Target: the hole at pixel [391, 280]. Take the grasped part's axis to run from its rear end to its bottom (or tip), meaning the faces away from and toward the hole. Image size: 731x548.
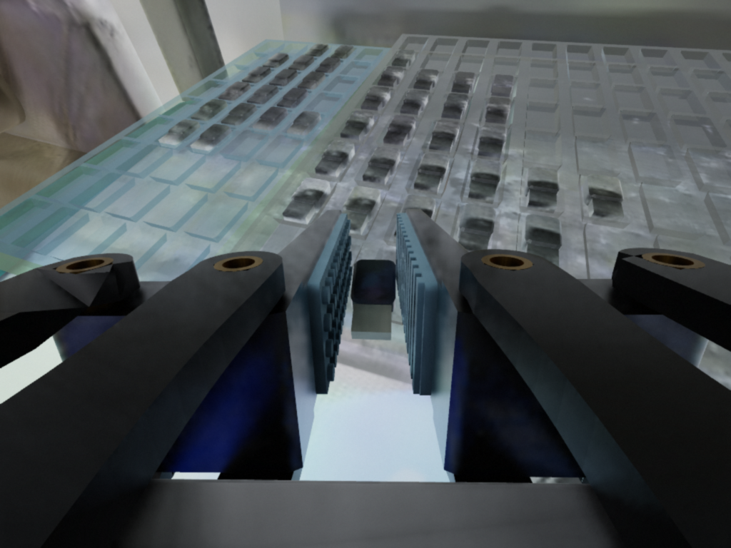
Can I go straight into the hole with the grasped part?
Not yet. Turn the grasped part 14.9° clockwise, as seen from its rear end. Shift the grasped part 0.66 cm to the right and 1.78 cm away from the viewer. Then slide it straight in.
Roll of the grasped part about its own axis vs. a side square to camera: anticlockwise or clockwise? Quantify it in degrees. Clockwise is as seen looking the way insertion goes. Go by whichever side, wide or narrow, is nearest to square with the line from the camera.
4.2° clockwise
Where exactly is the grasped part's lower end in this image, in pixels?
(373, 303)
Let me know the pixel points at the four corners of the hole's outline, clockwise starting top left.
(380, 245), (425, 254), (405, 323), (353, 310)
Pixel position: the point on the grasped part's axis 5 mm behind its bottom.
(373, 294)
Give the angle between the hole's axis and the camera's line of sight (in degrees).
38.8
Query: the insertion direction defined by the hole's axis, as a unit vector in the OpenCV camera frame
[0.05, 0.64, 0.77]
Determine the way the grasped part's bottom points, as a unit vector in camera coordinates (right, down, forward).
[0.04, 0.65, 0.76]
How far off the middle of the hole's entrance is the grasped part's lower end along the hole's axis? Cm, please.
0.99 cm
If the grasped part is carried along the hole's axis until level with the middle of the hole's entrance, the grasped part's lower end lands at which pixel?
(374, 319)
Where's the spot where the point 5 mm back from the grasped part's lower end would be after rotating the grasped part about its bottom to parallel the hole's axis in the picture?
(373, 294)
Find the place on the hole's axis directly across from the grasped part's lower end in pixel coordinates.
(392, 264)
